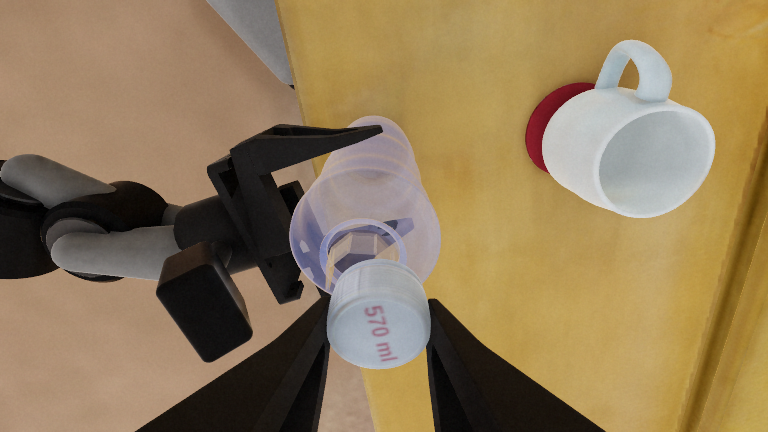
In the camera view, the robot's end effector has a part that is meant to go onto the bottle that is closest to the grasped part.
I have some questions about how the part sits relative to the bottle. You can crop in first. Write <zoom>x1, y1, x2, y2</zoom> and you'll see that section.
<zoom>310, 220, 510, 420</zoom>
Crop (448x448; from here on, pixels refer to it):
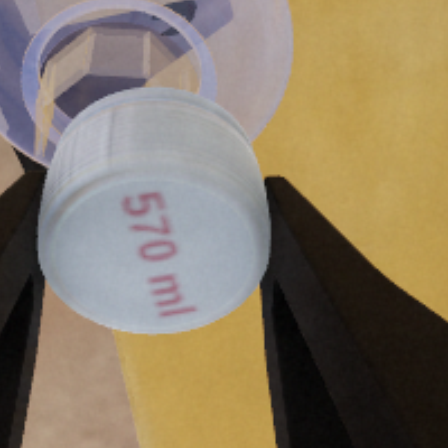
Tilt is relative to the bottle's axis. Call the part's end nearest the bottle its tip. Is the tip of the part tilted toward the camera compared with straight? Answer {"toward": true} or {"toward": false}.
{"toward": true}
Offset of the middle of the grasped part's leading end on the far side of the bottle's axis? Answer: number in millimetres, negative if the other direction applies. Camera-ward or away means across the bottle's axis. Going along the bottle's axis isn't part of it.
0.5
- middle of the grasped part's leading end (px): (154, 169)
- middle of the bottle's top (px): (112, 136)
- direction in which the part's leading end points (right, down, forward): [-0.01, -0.45, 0.90]
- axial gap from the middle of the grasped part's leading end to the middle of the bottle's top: 7.9 mm
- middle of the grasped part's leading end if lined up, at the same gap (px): (109, 164)
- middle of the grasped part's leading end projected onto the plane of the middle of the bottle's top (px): (155, 141)
